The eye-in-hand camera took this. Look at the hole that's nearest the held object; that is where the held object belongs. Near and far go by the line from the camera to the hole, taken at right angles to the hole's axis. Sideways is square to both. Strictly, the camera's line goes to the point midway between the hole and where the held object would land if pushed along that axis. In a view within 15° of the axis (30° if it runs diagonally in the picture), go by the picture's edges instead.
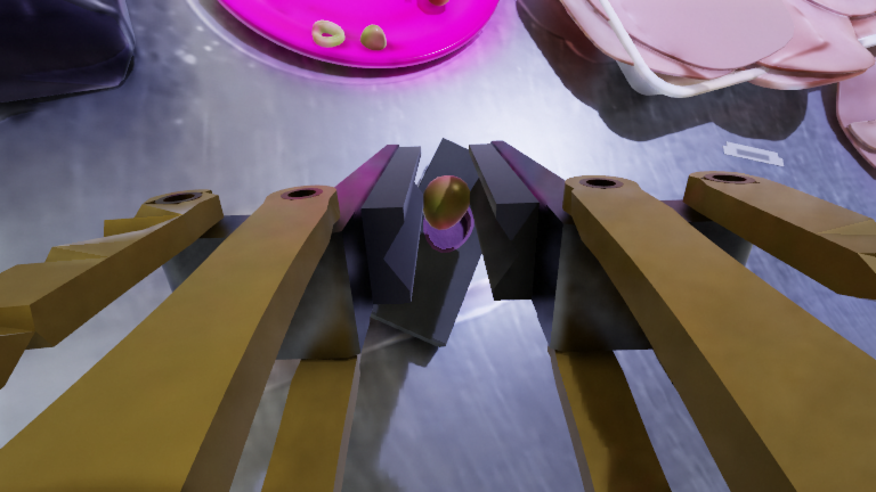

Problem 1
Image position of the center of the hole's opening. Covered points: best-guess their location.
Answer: (448, 225)

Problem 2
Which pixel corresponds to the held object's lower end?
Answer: (445, 204)

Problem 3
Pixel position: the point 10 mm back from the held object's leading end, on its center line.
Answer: (450, 197)

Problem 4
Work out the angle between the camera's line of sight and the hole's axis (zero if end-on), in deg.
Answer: 23

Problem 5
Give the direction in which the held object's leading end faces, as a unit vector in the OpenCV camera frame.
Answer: [-0.16, 0.13, 0.98]

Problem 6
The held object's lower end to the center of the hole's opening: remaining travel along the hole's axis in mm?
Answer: 22.2 mm

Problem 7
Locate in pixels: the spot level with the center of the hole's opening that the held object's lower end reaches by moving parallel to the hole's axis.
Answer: (435, 224)

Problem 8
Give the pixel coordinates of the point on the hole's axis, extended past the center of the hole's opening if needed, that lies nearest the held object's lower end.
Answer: (460, 204)

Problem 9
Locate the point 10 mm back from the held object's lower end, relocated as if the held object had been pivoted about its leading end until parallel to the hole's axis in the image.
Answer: (450, 192)

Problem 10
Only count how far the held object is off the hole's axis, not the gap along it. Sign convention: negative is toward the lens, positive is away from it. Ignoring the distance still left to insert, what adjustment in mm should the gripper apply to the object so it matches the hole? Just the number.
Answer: 2.6

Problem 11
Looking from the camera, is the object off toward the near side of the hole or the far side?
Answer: Near side

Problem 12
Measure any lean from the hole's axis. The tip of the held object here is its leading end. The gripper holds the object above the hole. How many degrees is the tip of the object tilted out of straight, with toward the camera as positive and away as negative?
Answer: -8°
